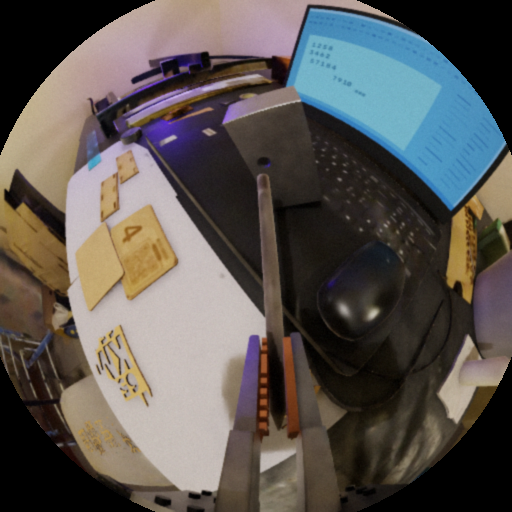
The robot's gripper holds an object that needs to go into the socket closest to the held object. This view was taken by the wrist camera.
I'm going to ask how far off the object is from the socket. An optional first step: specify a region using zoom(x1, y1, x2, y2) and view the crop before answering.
zoom(200, 120, 300, 220)
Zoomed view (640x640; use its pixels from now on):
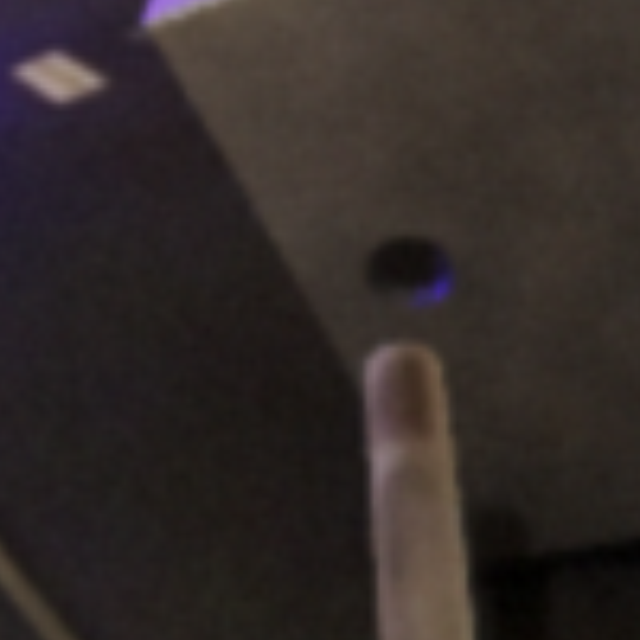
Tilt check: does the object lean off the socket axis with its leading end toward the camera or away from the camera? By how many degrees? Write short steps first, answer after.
Leading end at (402, 370)
30 mm back along its center line: (423, 594)
If it were straight, that would be at (400, 596)
The difference has a component of 1.4 px toward the camera
At about 6.48 px/mm, that's 1.4 / 6.48 = 0.2 mm
Its tail end leans asin(0.2 / 30) = 0° that way
Answer: 0°
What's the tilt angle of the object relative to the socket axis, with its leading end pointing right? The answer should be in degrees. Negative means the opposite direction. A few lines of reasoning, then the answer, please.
Leading end at (402, 370)
30 mm back along its center line: (423, 594)
If it were straight, that would be at (400, 596)
The difference has a component of 22.9 px right
At about 11.06 px/mm, that's 22.9 / 11.06 = 2.1 mm
Its tail end leans asin(2.1 / 30) = 4° that way, so its leading end points left
Answer: -4
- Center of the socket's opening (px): (409, 272)
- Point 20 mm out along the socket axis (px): (409, 390)
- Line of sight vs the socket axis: 39°
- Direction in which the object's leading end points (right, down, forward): [-0.04, -0.91, 0.40]
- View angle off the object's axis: 43°
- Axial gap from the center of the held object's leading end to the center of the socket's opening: 16.8 mm
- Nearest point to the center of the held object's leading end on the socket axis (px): (409, 370)
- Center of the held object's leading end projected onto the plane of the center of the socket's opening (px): (403, 272)
